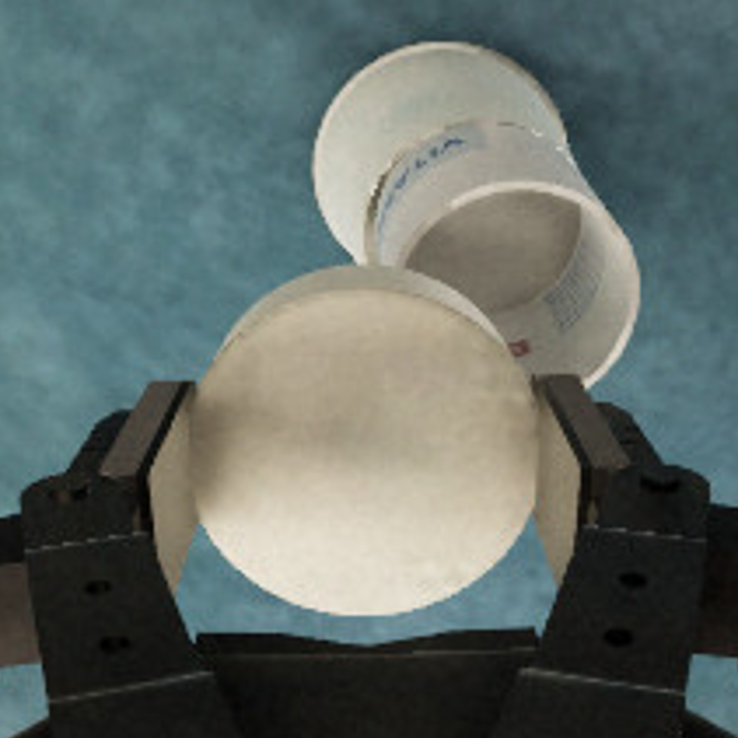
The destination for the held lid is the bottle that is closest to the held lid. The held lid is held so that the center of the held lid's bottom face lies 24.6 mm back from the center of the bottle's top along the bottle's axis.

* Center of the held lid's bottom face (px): x=363, y=418
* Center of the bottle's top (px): x=515, y=304
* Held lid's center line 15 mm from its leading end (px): x=364, y=455
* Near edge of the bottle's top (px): x=493, y=182
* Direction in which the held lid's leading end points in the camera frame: [0.03, -0.27, 0.96]
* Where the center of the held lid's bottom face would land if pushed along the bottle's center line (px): x=360, y=351
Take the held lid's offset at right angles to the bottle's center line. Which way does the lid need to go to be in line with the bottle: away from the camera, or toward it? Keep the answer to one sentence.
It needs to go toward the camera.
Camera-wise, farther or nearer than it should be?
Farther
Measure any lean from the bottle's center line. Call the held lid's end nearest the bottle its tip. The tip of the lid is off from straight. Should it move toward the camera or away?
toward
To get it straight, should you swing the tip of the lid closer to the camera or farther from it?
closer
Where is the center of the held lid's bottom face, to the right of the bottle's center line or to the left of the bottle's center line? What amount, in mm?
Left, 30.3 mm
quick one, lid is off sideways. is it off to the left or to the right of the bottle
to the left
